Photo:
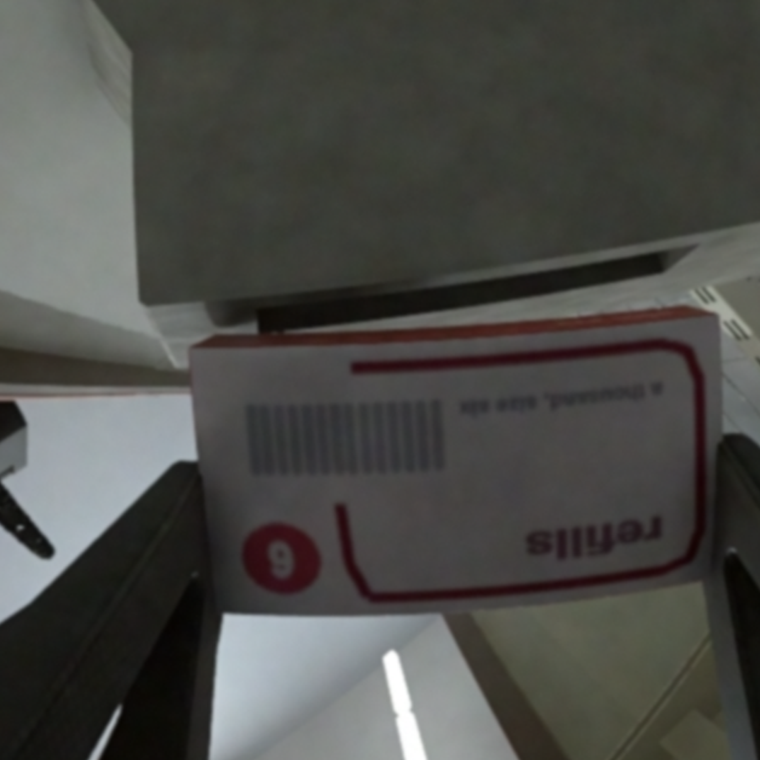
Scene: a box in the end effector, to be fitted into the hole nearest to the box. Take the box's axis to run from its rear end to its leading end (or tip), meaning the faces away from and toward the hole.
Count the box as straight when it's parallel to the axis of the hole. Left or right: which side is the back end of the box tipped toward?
Left
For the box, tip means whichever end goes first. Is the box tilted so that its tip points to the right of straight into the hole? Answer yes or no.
yes
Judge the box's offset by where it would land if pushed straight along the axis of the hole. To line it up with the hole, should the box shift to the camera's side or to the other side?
the other side
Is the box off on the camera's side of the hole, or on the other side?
the camera's side
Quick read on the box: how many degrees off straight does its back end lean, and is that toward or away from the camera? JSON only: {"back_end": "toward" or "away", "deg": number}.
{"back_end": "away", "deg": 19}
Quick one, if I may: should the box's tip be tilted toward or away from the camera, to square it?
Away
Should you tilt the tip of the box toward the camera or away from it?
away
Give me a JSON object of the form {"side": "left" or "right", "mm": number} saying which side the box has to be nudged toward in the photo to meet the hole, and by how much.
{"side": "right", "mm": 5.5}
